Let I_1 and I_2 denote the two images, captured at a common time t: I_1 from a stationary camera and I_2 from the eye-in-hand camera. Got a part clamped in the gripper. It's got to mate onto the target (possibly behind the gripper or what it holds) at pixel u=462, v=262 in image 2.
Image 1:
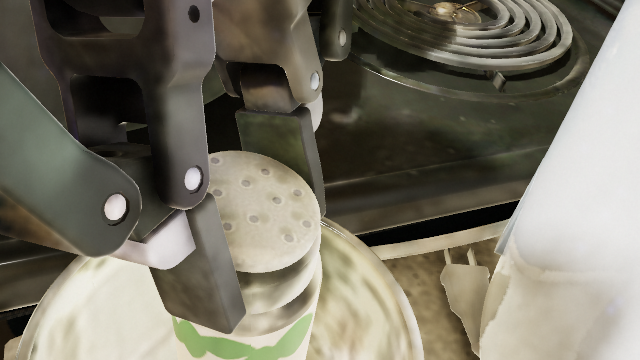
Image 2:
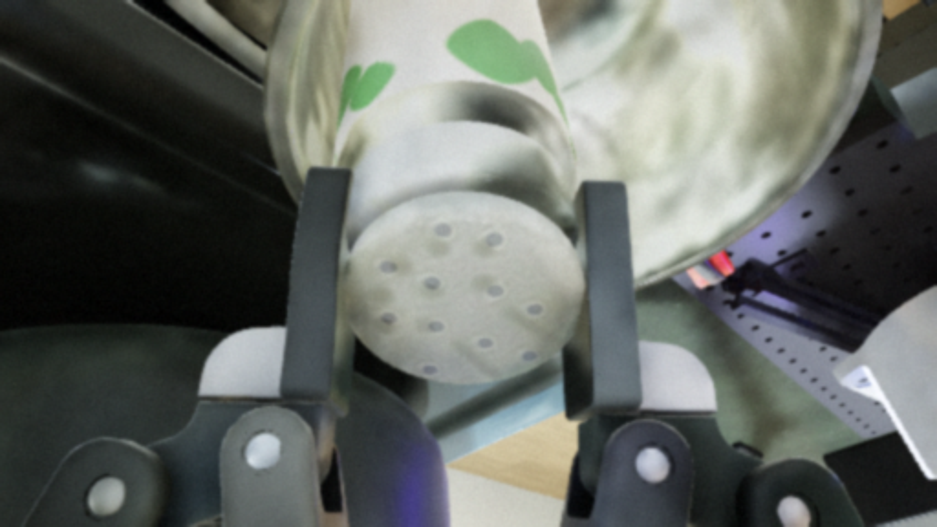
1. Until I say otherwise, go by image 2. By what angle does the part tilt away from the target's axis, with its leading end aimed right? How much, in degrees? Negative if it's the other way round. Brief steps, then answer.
Leading end at [464, 287]
10 mm back along its center line: [463, 331]
If it were straight, that would be at [468, 338]
The difference has a component of 4.7 px left
At about 6.48 px/mm, that's 4.7 / 6.48 = 0.7 mm
Its rear end leans asin(0.7 / 10) = 4° that way, so its leading end points right
Answer: 4

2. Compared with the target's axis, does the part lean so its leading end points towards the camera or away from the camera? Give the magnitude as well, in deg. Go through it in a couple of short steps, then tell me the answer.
If it were straight, the part would be seen about 54° from end-on
It's seen about 42° from end-on
Its rear end leans 54 - 42 = 12° towards the camera, so its leading end points away from the camera
Answer: 12° away

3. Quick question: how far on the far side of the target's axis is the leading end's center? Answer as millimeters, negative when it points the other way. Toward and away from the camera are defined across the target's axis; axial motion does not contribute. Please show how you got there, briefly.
Image 2: leading end at [464, 287], target at [462, 262]
Image 1: leading end at [246, 212], target at [247, 225]
Let g be the gap along the axis, d the offset away from image 2's camera, and s the offset to the right in image 2
s ≈ -0.1 mm
In image 2 it looks 4.1 mm out along the axis: 0.78 g + 0.63 d = 4.1
In image 1 it looks -0.3 mm across the axis (right is positive): -0.9 d - 0.44 s = -0.3
Solving: g = 4.9 mm, d = 0.4 mm
Answer: 0.4
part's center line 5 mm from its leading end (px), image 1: [250, 200]
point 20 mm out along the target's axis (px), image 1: [248, 172]
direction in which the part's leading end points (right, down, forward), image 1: [-0.32, 0.68, 0.66]
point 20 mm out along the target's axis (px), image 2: [472, 366]
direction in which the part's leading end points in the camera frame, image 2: [0.01, -0.64, 0.77]
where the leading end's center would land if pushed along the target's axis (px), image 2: [462, 264]
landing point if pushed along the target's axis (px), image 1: [246, 224]

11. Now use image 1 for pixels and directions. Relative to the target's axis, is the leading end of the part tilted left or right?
left
